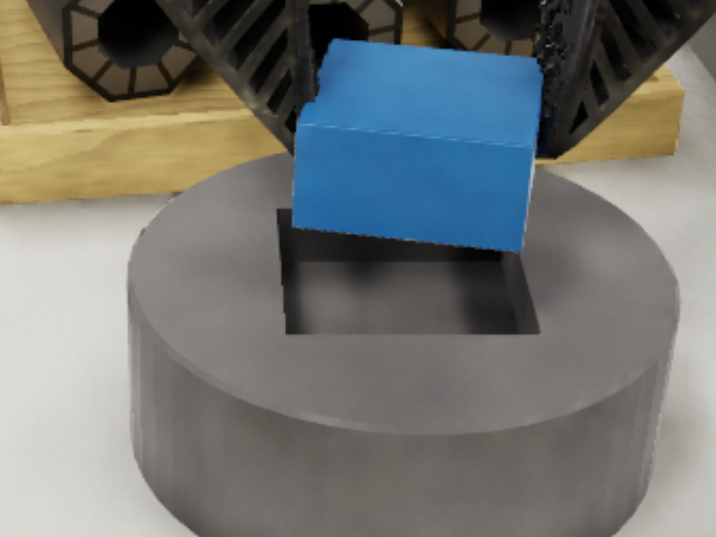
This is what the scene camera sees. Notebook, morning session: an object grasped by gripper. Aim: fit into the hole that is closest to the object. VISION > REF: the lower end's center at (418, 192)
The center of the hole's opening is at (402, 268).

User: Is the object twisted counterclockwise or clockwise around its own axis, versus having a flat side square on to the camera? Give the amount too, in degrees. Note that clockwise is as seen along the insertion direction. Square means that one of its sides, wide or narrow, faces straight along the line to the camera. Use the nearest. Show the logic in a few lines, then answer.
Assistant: Across its lower end, its midline runs from (309, 180) to (529, 203)
Square to the camera, that would run from (308, 183) to (529, 200)
So it's rolled about 4° clockwise
Final answer: Clockwise, 4°
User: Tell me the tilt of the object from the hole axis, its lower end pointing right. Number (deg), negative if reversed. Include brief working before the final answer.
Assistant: Lower end at (418, 192)
10 mm back along its center line: (425, 106)
If it were straight, that would be at (424, 108)
The difference has a component of 0.7 px right
At about 9.49 px/mm, that's 0.7 / 9.49 = 0.1 mm
Its top leans asin(0.1 / 10) = 1° that way, so its lower end points left
Final answer: -1
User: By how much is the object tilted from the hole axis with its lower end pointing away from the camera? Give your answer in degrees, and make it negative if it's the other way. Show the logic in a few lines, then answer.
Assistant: Lower end at (418, 192)
10 mm back along its center line: (425, 106)
If it were straight, that would be at (424, 108)
The difference has a component of 2.5 px away from the camera
At about 4.24 px/mm, that's 2.5 / 4.24 = 0.6 mm
Its top leans asin(0.6 / 10) = 3° that way, so its lower end points towards the camera
Final answer: -3
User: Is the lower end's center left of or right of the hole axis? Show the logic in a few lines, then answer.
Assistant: Lower end at (418, 192), hole at (402, 268)
Gap along the axis ≈ 9.1 mm
Pushed straight in, it lands at (413, 263)
Its miss has a component of 10.4 px right
Scale that way ≈ 9.03 px/mm
Offset = 10.4 / 9.03 = 1.2 mm
Final answer: Right
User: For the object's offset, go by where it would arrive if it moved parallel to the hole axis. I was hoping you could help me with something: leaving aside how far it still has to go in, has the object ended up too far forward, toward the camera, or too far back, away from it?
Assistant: back
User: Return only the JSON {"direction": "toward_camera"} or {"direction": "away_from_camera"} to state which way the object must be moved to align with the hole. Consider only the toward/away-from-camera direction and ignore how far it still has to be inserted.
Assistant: {"direction": "toward_camera"}
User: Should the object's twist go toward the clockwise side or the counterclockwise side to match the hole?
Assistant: counterclockwise
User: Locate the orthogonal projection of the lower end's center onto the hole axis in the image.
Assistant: (407, 196)
